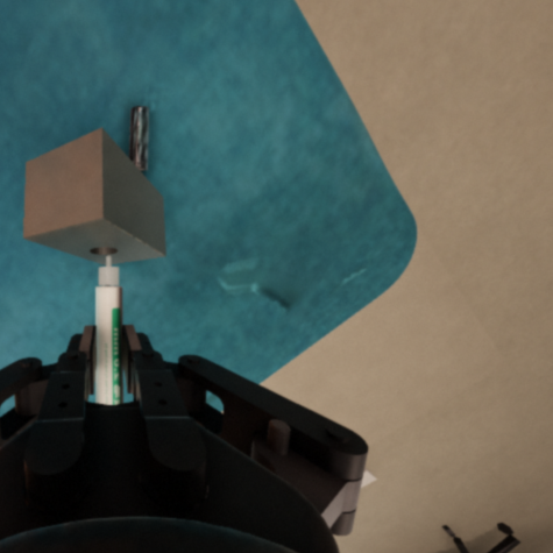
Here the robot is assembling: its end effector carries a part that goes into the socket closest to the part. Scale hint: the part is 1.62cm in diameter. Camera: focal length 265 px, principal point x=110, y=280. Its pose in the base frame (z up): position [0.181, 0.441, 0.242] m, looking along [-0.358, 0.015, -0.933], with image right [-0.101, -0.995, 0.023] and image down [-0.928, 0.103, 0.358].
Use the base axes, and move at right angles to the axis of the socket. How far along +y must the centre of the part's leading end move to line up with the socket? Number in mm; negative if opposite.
+3.0
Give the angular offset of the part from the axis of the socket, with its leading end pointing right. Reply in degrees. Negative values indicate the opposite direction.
0
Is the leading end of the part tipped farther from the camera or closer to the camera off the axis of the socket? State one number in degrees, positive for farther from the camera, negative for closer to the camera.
-6
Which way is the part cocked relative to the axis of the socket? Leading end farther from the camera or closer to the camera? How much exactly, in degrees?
Closer, 6 deg
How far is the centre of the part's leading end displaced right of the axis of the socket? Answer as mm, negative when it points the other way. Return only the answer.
+2.9
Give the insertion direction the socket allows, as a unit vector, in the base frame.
[0.86, -0.08, -0.50]
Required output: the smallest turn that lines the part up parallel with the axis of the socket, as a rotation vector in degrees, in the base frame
[1, 6, 0]
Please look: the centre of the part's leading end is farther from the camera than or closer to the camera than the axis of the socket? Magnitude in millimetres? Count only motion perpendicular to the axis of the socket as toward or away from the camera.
Can't tell exactly from this view: somewhere between 4.0 mm closer and 8.0 mm farther. A closer look or another angle would help.
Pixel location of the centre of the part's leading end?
x=108, y=255
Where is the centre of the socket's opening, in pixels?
x=103, y=251
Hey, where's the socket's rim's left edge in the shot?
x=89, y=251
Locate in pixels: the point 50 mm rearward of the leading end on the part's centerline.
x=109, y=339
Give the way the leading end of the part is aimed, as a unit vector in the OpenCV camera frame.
[-0.01, -1.00, 0.06]
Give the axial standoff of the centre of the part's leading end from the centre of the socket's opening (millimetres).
3.2 mm
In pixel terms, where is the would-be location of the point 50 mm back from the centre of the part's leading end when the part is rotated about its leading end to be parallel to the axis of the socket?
x=110, y=340
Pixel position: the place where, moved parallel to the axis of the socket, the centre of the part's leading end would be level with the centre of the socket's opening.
x=108, y=250
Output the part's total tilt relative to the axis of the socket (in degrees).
6 deg
